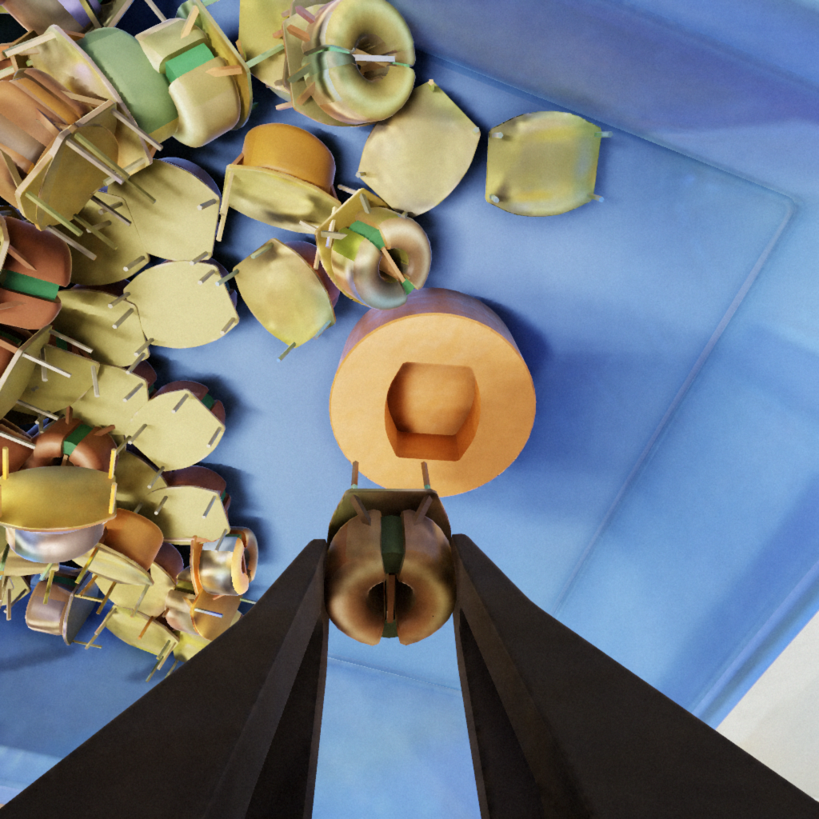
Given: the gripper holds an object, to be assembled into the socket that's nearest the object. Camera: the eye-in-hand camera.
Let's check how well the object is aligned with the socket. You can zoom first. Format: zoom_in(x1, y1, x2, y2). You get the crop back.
zoom_in(180, 310, 550, 680)
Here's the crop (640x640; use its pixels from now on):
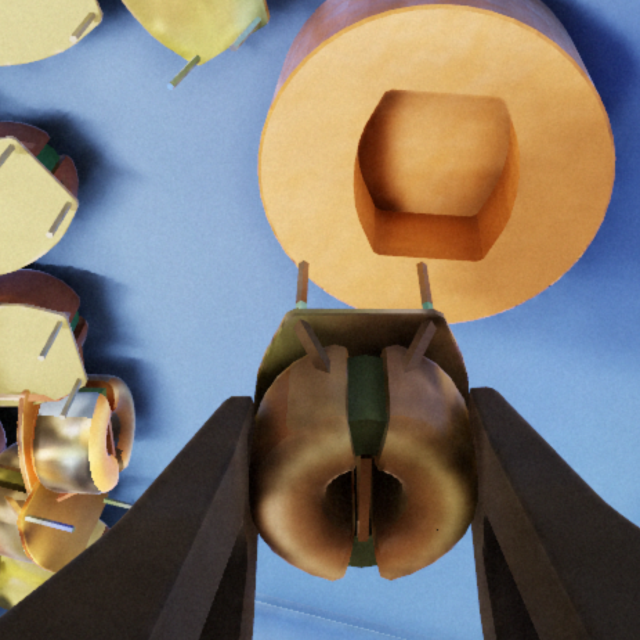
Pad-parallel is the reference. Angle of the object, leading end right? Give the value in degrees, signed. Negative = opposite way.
0
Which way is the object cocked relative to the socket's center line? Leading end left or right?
left
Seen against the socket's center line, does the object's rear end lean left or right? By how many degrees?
right, 3 degrees
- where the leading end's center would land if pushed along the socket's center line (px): (370, 187)
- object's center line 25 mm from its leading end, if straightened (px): (351, 484)
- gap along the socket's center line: 49.0 mm
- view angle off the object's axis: 37 degrees
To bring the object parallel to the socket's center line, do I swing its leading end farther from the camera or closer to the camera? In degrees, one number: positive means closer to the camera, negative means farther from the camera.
0
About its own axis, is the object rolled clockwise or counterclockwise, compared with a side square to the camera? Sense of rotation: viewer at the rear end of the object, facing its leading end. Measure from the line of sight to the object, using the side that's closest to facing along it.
clockwise
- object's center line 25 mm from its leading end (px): (364, 483)
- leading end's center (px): (359, 350)
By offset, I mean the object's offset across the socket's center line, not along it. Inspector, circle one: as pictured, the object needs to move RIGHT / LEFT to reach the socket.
Right
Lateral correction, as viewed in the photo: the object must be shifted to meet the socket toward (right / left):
Right
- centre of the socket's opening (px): (436, 179)
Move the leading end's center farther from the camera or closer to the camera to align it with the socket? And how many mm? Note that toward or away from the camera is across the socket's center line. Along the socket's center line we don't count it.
closer, 1.7 mm
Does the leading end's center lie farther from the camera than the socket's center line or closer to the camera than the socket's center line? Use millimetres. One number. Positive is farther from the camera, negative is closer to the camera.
1.7
